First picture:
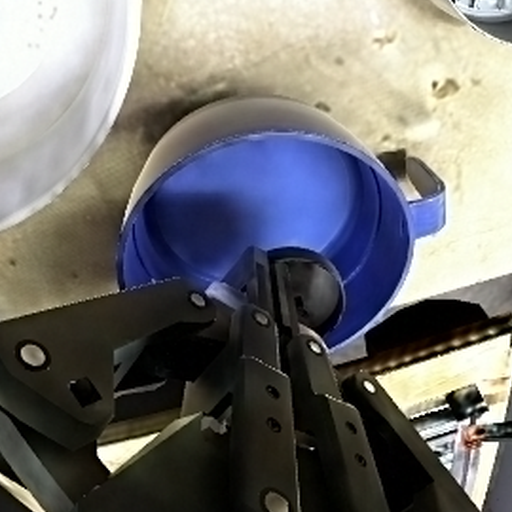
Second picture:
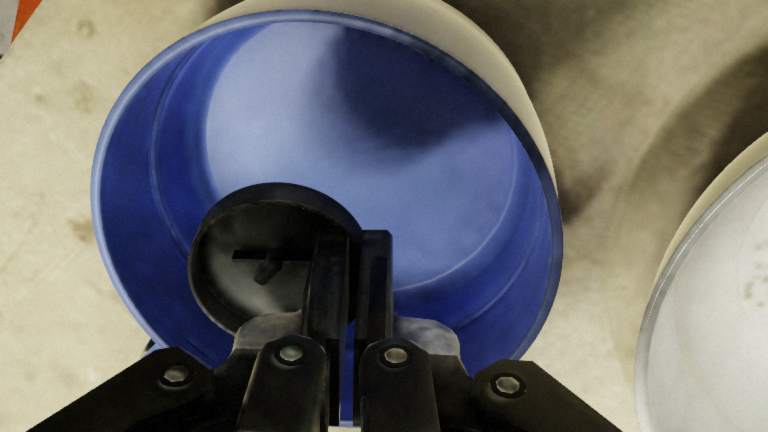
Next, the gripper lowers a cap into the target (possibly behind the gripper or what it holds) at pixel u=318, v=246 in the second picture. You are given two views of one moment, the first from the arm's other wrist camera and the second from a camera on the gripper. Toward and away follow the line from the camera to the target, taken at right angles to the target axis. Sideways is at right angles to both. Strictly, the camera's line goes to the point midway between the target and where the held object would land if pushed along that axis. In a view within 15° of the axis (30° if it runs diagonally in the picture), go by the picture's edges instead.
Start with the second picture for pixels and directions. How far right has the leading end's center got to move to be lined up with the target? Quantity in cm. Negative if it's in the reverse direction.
+0.6
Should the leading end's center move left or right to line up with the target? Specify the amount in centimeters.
Right, 0.6 cm
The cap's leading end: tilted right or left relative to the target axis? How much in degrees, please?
Left, 8.4 degrees
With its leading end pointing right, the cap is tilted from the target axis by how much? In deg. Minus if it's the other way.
-8.4
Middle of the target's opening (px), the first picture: x=270, y=273
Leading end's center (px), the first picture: x=287, y=293
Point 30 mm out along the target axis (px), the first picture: x=285, y=334
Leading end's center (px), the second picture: x=282, y=256
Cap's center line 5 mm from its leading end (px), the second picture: x=280, y=270
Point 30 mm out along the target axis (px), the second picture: x=285, y=326
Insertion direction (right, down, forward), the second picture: [0.15, -0.49, 0.86]
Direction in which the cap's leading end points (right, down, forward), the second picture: [0.01, -0.52, 0.85]
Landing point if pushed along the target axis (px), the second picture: x=289, y=241
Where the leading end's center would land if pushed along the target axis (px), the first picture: x=284, y=281
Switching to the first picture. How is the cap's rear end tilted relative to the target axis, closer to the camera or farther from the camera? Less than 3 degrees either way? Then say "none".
Closer
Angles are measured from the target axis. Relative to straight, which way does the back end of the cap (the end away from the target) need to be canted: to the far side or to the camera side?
Far side
